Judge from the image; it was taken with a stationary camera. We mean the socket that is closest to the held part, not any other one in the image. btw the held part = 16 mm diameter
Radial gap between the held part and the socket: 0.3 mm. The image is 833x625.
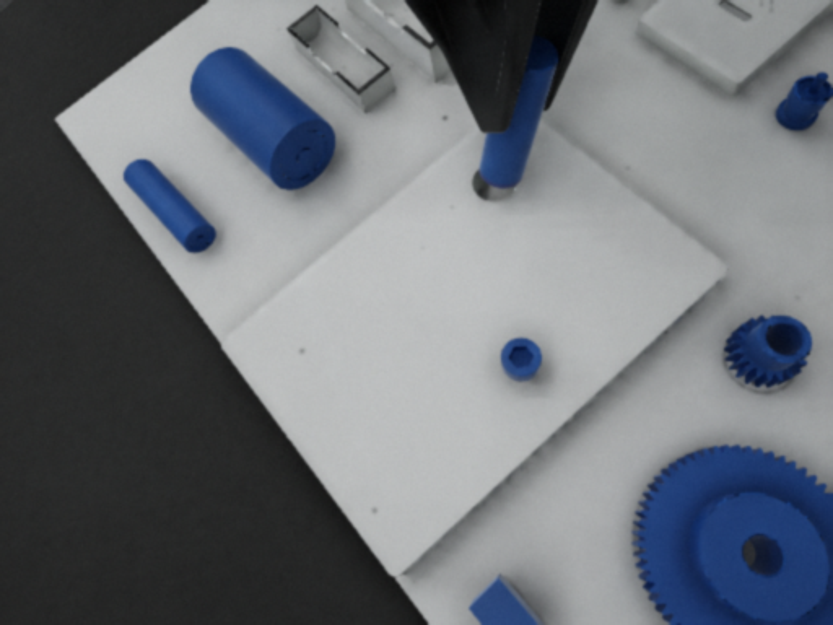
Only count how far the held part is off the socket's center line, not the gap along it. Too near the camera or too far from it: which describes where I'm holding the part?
Too near the camera.
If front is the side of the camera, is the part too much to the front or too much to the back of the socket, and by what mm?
Too much to the front, 3.7 mm.
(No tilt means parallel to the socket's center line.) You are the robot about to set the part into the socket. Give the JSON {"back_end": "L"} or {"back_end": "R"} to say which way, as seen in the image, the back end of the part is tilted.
{"back_end": "R"}
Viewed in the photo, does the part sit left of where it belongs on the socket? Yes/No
No
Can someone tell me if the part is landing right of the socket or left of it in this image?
It's landing right of it.
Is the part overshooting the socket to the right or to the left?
right
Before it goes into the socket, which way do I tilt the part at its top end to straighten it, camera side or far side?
Camera side
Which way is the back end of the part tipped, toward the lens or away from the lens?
Away from the lens
